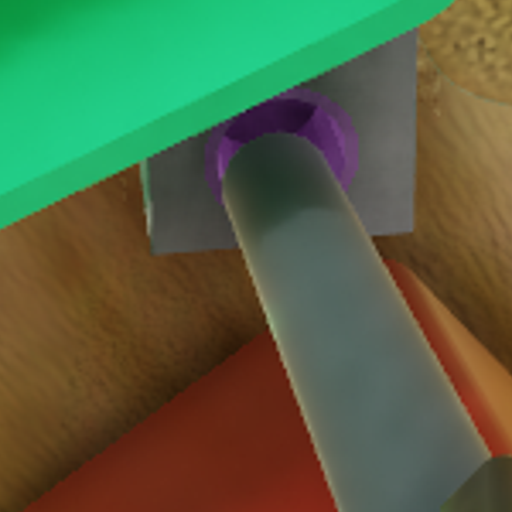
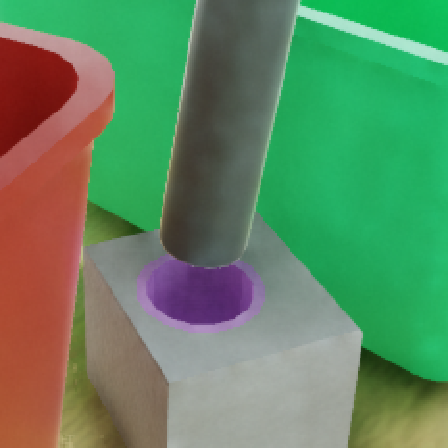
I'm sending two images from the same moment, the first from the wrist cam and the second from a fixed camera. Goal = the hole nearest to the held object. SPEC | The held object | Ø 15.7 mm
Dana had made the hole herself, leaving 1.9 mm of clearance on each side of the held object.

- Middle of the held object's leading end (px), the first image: (274, 179)
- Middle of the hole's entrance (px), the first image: (282, 157)
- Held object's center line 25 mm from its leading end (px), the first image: (309, 255)
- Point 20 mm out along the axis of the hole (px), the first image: (304, 228)
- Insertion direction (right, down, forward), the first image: [-0.11, -0.39, 0.91]
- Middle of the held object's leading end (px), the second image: (201, 245)
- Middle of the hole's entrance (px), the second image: (200, 288)
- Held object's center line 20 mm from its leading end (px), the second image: (218, 152)
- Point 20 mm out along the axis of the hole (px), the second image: (203, 198)
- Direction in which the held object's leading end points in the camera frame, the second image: [-0.08, 0.85, 0.52]
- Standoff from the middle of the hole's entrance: 7.9 mm
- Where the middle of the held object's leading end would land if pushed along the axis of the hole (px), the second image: (199, 280)
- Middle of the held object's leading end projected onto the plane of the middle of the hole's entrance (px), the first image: (266, 152)
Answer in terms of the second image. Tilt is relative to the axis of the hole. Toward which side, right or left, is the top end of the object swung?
right
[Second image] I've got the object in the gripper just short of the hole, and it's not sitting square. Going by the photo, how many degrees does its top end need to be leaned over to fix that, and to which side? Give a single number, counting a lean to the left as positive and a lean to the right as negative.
6.9°
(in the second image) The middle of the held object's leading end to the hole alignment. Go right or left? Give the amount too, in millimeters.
0.1 mm right
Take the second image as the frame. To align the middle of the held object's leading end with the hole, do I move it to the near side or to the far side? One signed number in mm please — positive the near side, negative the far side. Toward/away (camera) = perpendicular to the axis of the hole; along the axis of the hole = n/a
2.6
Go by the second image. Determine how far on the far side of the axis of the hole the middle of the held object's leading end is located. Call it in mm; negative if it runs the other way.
2.6
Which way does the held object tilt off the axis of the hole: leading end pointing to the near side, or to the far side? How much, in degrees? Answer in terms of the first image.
5.9° to the far side
